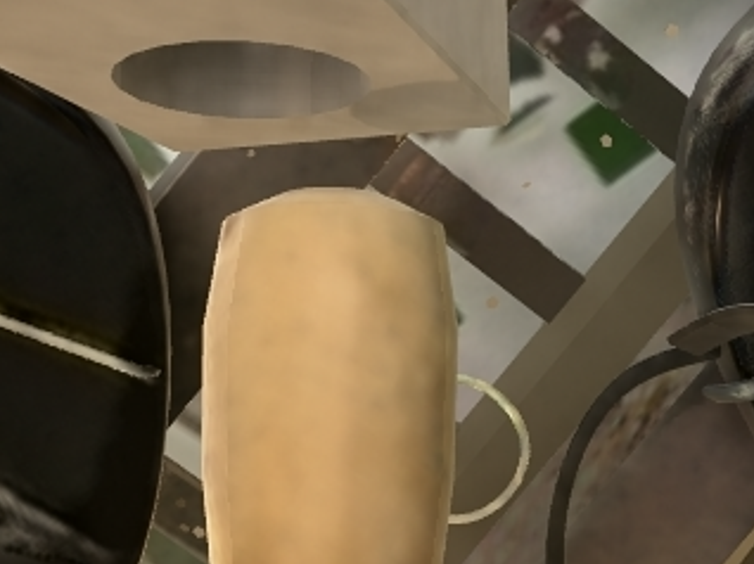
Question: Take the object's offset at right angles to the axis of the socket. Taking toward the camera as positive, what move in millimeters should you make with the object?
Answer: 2.3 mm

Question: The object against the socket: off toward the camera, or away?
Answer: away

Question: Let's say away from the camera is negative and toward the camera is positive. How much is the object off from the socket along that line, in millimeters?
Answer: -2.3 mm

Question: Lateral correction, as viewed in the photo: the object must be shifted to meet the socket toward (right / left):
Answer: Left
